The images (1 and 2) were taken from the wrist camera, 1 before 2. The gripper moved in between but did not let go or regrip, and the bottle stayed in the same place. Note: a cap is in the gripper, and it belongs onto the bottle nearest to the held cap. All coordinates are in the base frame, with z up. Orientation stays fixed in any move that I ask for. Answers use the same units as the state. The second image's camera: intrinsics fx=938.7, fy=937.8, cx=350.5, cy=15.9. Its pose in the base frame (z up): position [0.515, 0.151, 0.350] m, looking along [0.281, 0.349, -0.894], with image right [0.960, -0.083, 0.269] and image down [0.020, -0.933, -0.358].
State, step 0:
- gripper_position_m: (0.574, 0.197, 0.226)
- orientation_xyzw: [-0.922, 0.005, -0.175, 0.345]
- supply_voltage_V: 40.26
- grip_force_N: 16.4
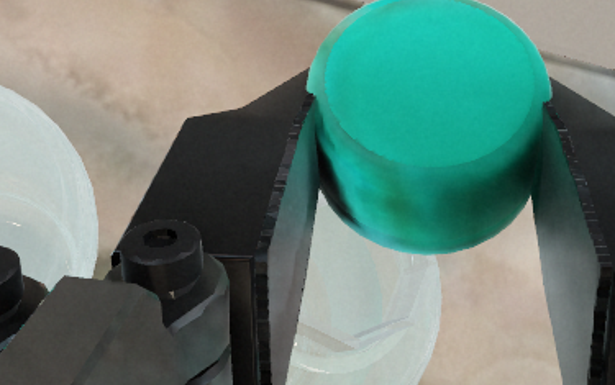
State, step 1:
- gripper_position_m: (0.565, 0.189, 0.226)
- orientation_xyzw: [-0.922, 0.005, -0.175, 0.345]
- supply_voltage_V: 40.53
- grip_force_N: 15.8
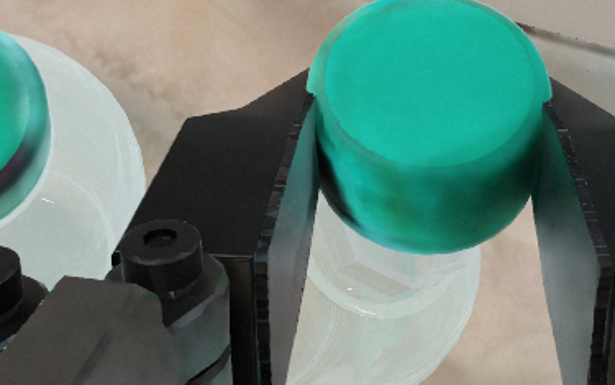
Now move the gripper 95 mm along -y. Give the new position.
(0.565, 0.094, 0.226)
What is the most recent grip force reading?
15.8 N
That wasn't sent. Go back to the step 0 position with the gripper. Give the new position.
(0.574, 0.197, 0.226)
